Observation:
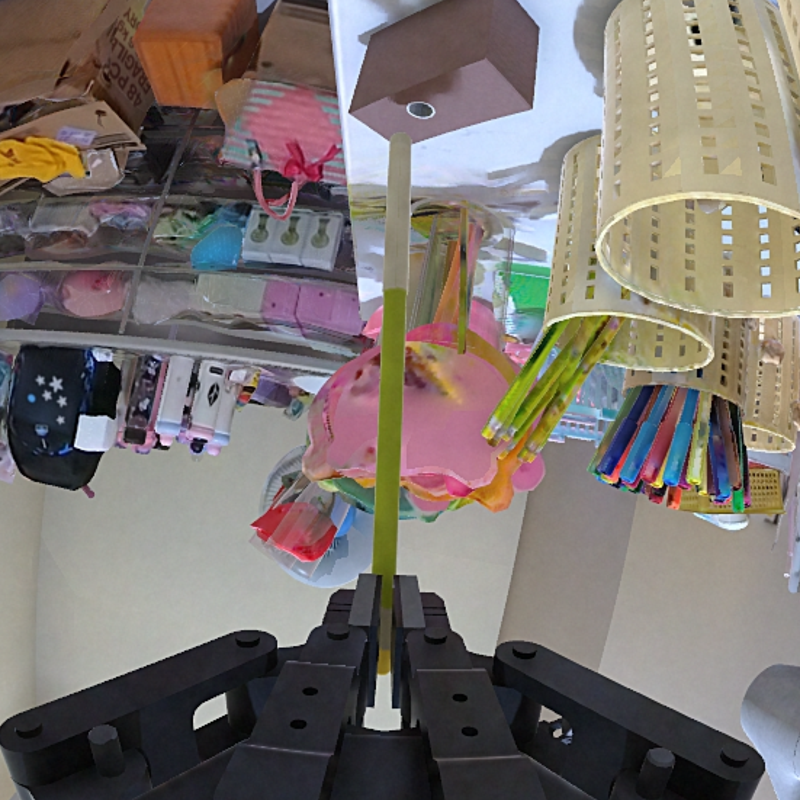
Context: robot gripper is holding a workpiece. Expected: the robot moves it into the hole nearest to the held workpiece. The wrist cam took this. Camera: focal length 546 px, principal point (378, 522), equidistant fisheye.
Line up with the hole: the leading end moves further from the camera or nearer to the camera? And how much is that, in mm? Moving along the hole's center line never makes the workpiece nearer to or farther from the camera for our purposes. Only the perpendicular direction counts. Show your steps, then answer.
Leading end at (400, 136), hole at (420, 110)
Gap along the axis ≈ 18.8 mm
Pushed straight in, it lands at (409, 98)
Its miss has a component of 9.0 px nearer to the camera
Scale that way ≈ 1.59 px/mm
Offset = 9.0 / 1.59 = 5.7 mm
So: Further, 5.7 mm
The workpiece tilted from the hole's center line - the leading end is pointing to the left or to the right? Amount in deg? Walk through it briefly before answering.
Leading end at (400, 136)
50 mm back along its center line: (396, 255)
If it were straight, that would be at (374, 259)
The difference has a component of 20.8 px to the right
At about 3.2 px/mm, that's 20.8 / 3.2 = 6.5 mm
Its rear end leans asin(6.5 / 50) = 7° that way, so its leading end points to the left
So: Left, 7 degrees
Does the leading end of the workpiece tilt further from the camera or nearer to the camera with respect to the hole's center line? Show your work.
If it were straight, the workpiece would be seen about 54° from end-on
It's seen about 49° from end-on
Its rear end leans 54 - 49 = 5° nearer to the camera, so its leading end points further from the camera
So: Further
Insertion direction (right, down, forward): [0.18, -0.98, -0.08]
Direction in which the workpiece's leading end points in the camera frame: [0.04, -1.00, 0.00]
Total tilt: 9 degrees
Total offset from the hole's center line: 7.4 mm
